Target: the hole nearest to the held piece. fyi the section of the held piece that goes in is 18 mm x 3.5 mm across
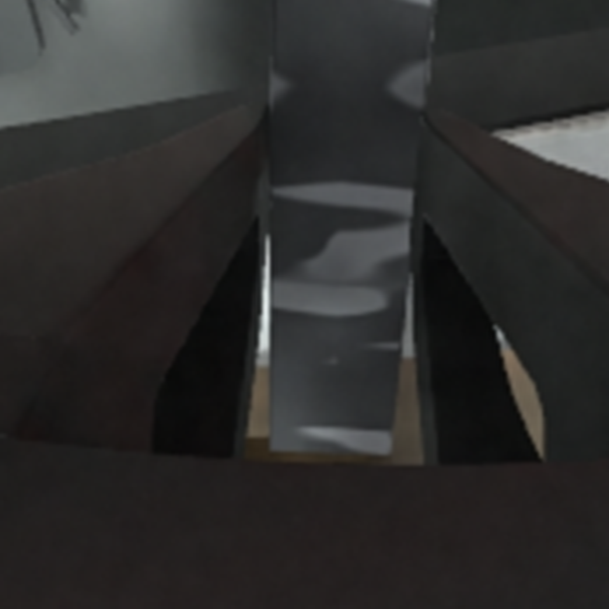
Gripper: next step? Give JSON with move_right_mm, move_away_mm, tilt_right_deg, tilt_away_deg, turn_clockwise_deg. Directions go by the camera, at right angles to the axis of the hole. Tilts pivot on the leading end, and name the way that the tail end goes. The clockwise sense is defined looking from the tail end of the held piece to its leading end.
{"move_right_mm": -4.2, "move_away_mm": 0.6, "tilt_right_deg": -5, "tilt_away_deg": 1, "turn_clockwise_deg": -3}

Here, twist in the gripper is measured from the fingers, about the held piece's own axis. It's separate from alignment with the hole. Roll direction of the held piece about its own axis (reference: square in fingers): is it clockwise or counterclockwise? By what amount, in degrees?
Clockwise, 1 degree

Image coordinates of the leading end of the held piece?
(330, 446)

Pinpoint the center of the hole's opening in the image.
(302, 449)

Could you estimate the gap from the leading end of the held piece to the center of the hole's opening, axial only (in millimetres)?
0.7 mm

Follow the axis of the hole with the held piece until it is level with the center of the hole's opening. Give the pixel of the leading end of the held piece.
(330, 449)
